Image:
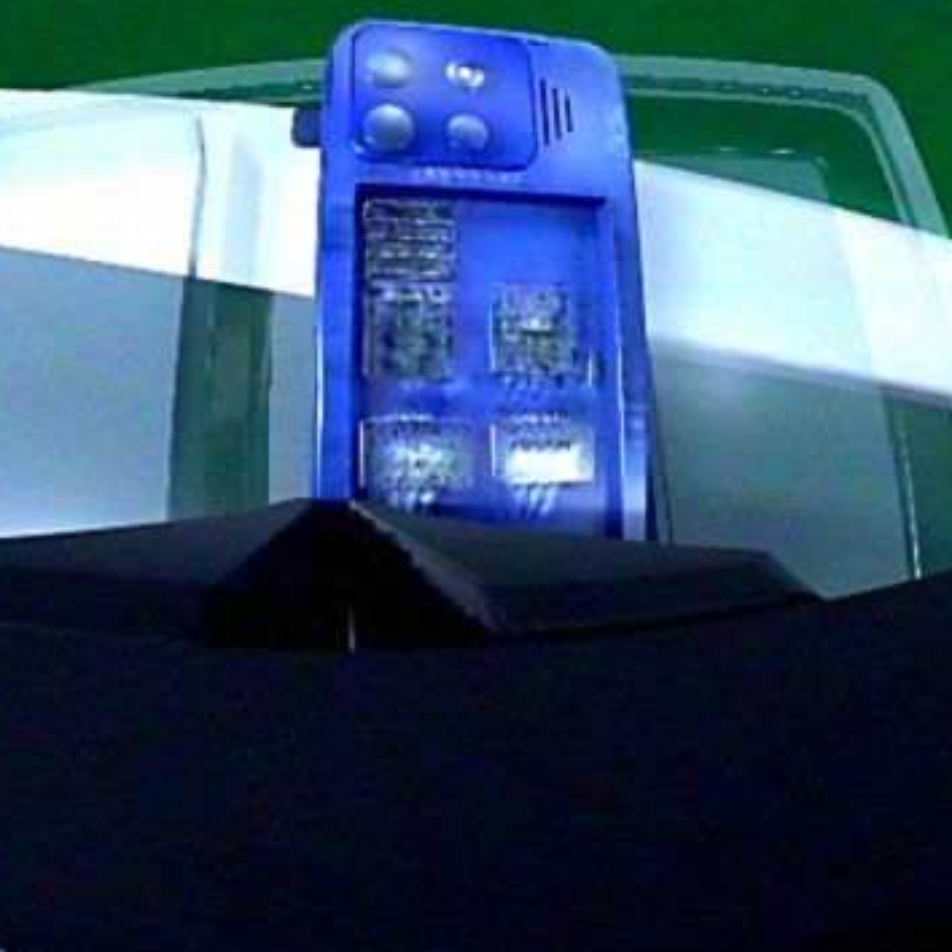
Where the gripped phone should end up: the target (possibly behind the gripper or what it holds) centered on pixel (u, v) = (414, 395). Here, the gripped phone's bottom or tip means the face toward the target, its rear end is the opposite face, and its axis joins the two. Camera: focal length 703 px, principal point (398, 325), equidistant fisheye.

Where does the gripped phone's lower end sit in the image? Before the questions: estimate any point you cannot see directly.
(456, 394)

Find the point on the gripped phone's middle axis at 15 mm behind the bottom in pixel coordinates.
(476, 388)

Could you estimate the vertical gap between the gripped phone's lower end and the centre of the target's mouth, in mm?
16.6 mm

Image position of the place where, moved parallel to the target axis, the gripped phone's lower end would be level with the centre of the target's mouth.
(452, 418)

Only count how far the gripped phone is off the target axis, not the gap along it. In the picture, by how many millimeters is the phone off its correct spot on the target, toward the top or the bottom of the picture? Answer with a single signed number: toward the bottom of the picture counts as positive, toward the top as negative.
+4.7 mm

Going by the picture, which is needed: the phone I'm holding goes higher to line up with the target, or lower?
higher

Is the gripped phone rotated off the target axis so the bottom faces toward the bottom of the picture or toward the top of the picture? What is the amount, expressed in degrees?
up, 11.9 deg

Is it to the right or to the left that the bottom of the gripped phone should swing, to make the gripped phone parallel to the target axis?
right

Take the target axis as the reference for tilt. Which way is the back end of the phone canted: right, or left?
It's canted right.

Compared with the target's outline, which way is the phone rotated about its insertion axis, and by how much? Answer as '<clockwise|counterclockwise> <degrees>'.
clockwise 1.5

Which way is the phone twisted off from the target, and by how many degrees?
Clockwise, 1.5°
